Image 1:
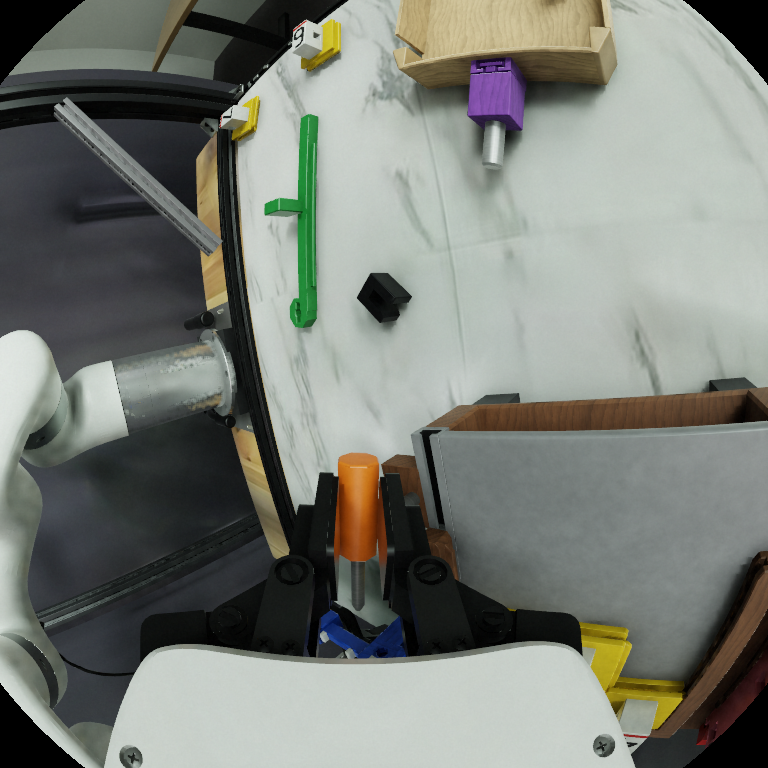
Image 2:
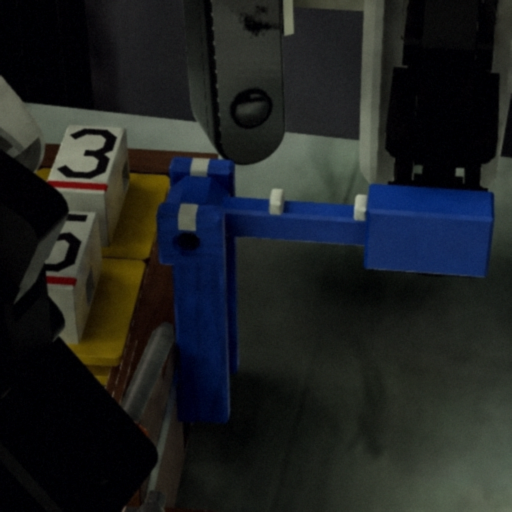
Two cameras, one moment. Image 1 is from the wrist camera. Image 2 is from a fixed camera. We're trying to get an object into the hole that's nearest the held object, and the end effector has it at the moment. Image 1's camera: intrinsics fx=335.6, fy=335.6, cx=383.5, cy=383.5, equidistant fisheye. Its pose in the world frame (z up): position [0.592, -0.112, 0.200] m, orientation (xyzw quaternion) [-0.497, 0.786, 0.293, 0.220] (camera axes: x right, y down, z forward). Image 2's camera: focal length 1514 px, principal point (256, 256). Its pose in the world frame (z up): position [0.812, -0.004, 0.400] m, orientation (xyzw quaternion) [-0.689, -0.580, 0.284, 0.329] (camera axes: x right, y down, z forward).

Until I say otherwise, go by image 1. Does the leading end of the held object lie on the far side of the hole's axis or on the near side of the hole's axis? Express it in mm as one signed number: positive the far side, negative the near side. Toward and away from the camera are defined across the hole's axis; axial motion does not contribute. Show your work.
Image 1: leading end at (358, 609), hole at (381, 651)
Image 2: leading end at (168, 325), hole at (188, 243)
Let g be the gap along the axis, d the offset away from image 1's camera, and s the offset to the right in image 1
s ≈ -3.2 mm
In image 1 it looks 23.2 mm out along the axis: 0.62 g + 0.79 d + 0.01 s = 23.2
In image 2 it looks 0.1 mm across the axis (right is positive): 0.94 d - 0.33 s = 0.1
Solving: g = 38.8 mm, d = -1.0 mm
=> -1.0
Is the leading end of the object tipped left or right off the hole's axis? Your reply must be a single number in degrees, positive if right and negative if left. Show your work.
Leading end at (358, 609)
50 mm back along its center line: (358, 523)
If it were straight, that would be at (328, 525)
The difference has a component of 28.5 px right
At about 2.49 px/mm, that's 28.5 / 2.49 = 11.4 mm
Its rear end leans asin(11.4 / 50) = 13° that way, so its leading end points left
=> -13
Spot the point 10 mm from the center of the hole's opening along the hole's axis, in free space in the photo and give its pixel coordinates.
(377, 641)
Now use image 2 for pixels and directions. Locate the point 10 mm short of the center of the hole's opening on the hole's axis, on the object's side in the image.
(182, 265)
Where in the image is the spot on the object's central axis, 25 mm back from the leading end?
(136, 398)
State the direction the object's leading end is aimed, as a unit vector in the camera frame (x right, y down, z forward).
[0.29, -0.72, 0.63]
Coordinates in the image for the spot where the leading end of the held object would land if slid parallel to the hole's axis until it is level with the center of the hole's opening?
(190, 235)
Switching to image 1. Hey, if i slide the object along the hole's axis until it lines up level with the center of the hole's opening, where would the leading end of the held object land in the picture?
(376, 654)
